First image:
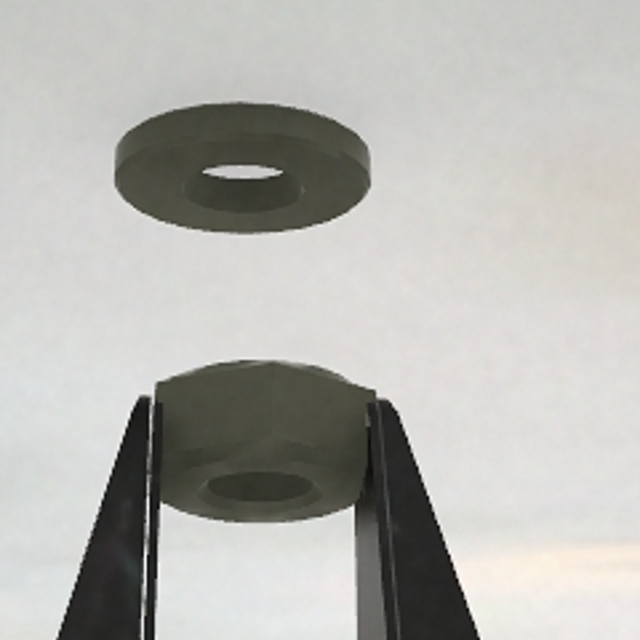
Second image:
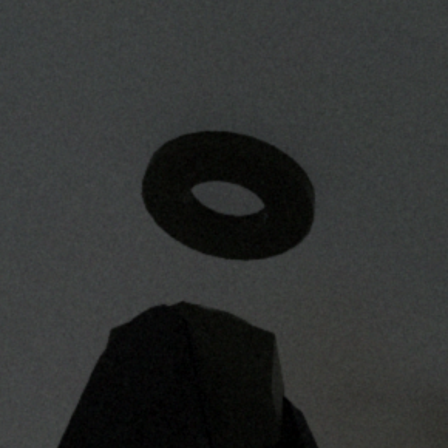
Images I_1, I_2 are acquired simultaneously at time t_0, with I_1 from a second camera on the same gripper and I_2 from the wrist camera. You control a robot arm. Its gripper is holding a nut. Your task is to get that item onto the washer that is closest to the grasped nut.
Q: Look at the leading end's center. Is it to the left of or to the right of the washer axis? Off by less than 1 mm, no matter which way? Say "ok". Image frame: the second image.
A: ok
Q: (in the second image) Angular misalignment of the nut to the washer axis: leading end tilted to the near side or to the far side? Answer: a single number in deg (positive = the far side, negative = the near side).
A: 4
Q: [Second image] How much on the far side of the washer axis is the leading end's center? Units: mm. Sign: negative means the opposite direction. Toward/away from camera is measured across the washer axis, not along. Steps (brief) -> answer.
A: The second image: leading end at [200, 350], washer at [225, 209]
The first image: leading end at [261, 397], washer at [242, 189]
Let g be the gap along the axis, d the offset away from the second image's camera, and s the offset to the right in the second image
s ≈ 0.5 mm
In the second image it looks 12.3 mm out along the axis: 0.79 g + 0.61 d = 12.3
In the first image it looks 1.4 mm across the axis (right is positive): 0.63 d + 0.78 s = 1.4
Solving: g = 14.3 mm, d = 1.6 mm
=> 1.6
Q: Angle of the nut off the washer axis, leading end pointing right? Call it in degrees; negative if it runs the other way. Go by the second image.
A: -3
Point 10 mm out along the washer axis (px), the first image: [240, 330]
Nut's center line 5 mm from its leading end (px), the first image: [260, 470]
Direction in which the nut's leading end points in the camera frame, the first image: [-0.01, -0.88, 0.47]
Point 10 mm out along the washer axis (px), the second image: [205, 296]
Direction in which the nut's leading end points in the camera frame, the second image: [0.14, -0.59, 0.80]
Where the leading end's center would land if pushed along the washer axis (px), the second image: [227, 220]
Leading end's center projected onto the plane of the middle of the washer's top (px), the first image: [262, 195]
